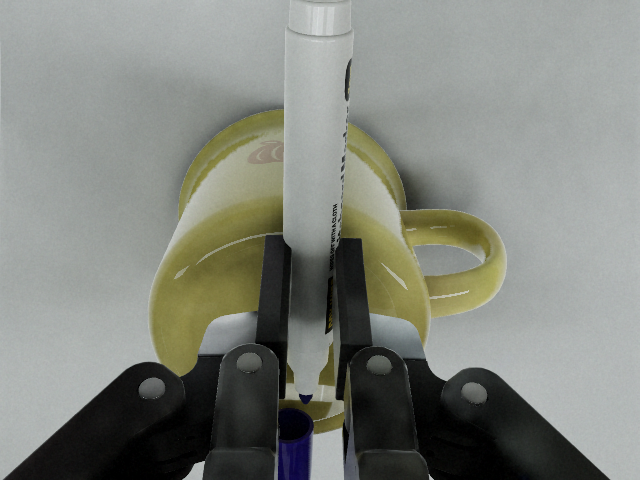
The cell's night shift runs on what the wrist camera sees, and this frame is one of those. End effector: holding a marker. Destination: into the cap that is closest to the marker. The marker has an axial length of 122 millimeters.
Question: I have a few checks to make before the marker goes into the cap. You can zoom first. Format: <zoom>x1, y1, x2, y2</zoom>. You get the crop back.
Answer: <zoom>240, 320, 400, 480</zoom>
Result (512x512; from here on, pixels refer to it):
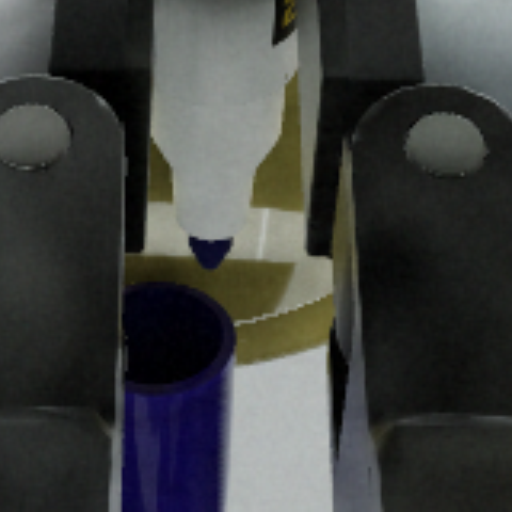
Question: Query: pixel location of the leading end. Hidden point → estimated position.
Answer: (209, 265)
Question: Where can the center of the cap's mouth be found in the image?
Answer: (156, 335)
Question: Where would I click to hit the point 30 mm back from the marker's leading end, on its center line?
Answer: (218, 35)
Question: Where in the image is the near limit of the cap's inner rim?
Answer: (154, 384)
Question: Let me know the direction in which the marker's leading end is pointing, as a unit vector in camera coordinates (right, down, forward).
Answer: [-0.04, 0.83, 0.55]
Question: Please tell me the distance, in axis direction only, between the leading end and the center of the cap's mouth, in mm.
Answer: 7 mm
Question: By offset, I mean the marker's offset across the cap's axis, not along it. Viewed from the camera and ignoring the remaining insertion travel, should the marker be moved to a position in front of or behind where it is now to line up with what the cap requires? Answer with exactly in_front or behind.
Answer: in_front
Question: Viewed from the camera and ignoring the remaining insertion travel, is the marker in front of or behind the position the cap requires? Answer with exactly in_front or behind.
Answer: behind
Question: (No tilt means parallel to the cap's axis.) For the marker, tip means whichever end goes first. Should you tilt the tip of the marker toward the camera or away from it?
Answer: toward
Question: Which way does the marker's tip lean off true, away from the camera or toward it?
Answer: Away
